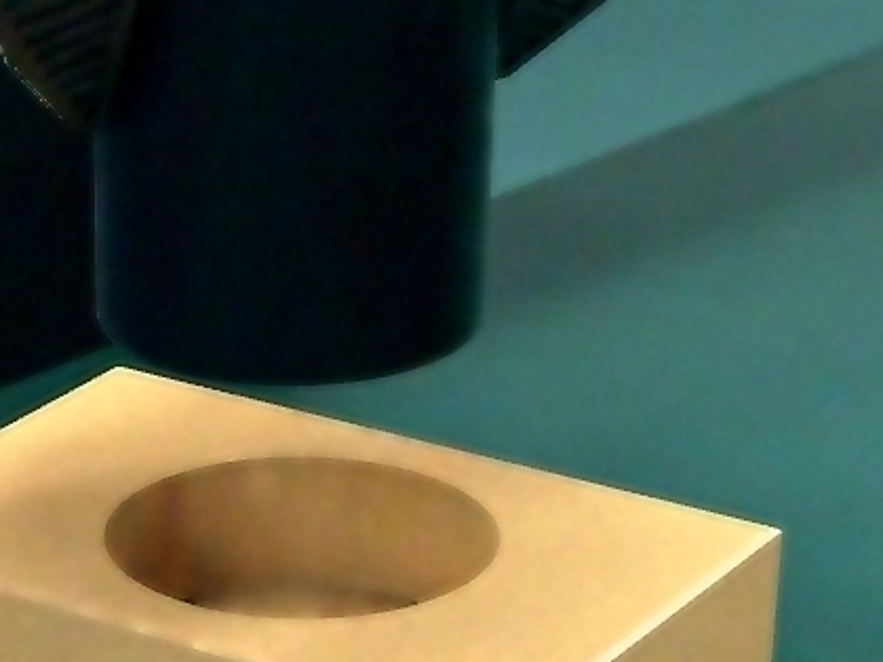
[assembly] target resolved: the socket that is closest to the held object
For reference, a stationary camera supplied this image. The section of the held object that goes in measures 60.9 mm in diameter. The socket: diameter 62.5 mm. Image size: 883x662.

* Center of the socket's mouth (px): [300, 533]
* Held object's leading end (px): [290, 312]
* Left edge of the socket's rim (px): [103, 532]
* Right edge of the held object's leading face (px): [485, 313]
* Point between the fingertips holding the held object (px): [261, 56]
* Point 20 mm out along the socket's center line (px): [302, 416]
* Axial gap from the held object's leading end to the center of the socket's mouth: 32.7 mm
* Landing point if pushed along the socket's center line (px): [287, 504]
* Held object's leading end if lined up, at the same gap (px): [303, 339]
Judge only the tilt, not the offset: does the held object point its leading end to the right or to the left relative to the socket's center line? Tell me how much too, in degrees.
0.0°
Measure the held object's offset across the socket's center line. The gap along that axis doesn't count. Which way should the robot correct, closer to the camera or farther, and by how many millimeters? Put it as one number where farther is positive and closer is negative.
-11.7 mm
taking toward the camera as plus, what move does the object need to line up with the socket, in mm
+11.7 mm
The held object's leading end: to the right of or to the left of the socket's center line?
Left
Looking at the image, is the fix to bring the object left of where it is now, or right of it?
The fix is to bring it right.
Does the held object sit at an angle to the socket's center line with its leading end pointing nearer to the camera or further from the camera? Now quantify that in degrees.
Further, 0.5°
